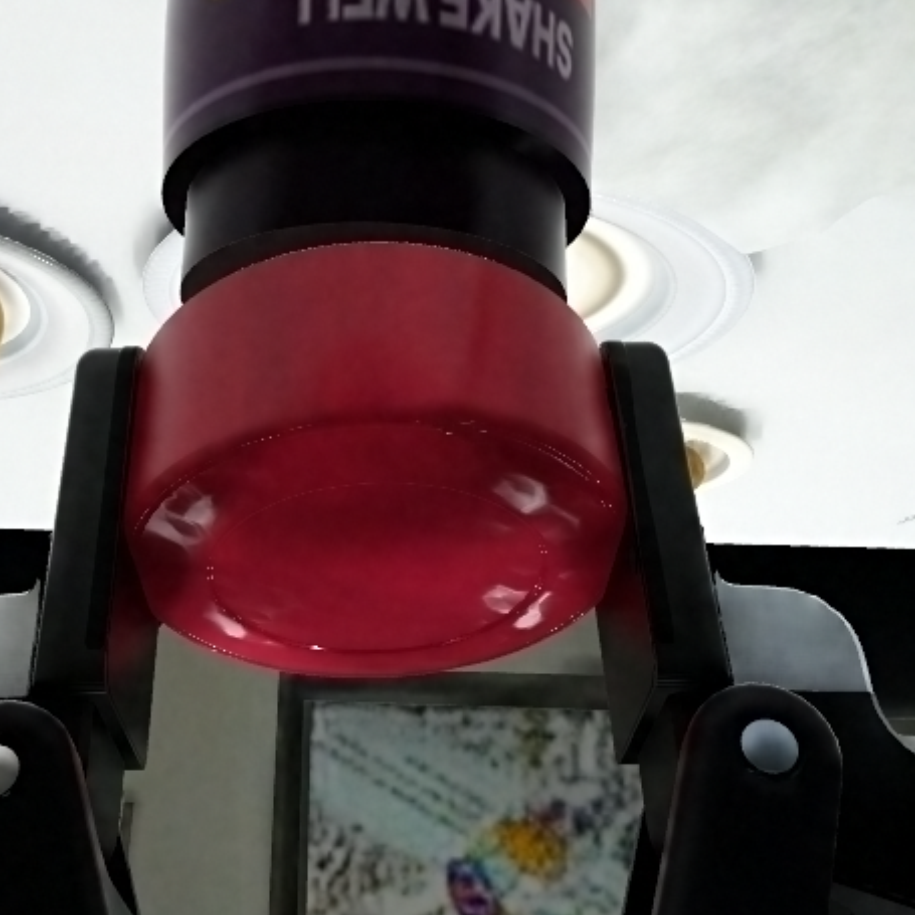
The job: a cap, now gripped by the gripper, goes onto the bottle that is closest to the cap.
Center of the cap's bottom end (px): (371,404)
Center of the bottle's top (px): (373,308)
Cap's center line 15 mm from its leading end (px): (375,523)
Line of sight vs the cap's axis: 52.4°
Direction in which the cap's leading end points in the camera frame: [-0.03, -0.79, 0.61]
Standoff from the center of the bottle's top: 11 mm
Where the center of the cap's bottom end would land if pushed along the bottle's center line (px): (373,309)
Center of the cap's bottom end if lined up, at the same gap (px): (371,403)
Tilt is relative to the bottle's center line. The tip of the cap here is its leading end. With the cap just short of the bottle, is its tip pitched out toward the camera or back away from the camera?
Back away from the camera
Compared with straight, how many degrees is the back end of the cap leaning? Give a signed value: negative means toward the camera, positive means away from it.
-19.7°
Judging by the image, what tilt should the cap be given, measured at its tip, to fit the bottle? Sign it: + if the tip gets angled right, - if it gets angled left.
2.9°
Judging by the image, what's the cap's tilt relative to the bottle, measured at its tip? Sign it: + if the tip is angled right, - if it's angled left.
-2.9°
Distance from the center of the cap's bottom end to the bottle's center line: 0 mm
